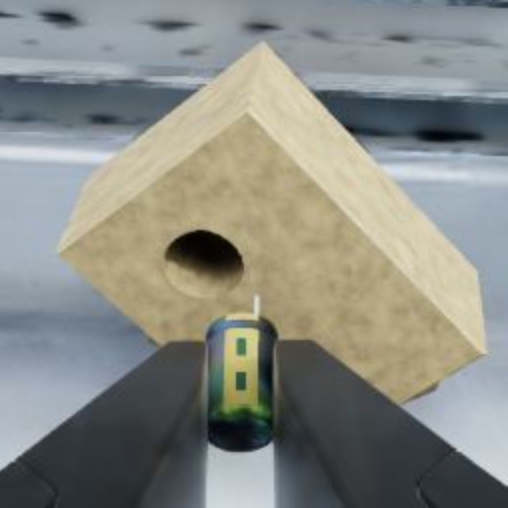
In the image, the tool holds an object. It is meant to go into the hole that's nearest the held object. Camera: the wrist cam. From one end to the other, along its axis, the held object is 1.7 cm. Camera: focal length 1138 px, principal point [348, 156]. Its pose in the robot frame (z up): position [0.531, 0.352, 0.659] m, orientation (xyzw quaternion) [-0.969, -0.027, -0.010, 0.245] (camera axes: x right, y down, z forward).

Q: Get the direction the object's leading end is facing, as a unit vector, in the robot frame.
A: [-0.09, 0.93, -0.35]
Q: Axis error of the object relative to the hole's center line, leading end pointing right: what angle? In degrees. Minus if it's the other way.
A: -7
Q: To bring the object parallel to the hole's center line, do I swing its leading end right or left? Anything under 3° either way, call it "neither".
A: Right
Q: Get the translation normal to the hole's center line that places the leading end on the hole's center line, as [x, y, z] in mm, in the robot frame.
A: [-5.7, 0.0, 0.0]
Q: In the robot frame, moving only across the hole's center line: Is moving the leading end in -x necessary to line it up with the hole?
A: Yes
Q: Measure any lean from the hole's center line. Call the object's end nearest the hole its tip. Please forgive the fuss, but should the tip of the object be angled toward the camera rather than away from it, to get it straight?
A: No
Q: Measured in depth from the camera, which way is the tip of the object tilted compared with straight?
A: Toward the camera
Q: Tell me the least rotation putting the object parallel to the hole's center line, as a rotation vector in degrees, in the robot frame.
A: [-11, -3, -4]
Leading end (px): [242, 306]
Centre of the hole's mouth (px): [203, 264]
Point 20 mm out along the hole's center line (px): [178, 373]
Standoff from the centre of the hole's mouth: 0.0079 m
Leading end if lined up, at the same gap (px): [194, 304]
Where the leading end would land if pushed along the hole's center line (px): [249, 267]
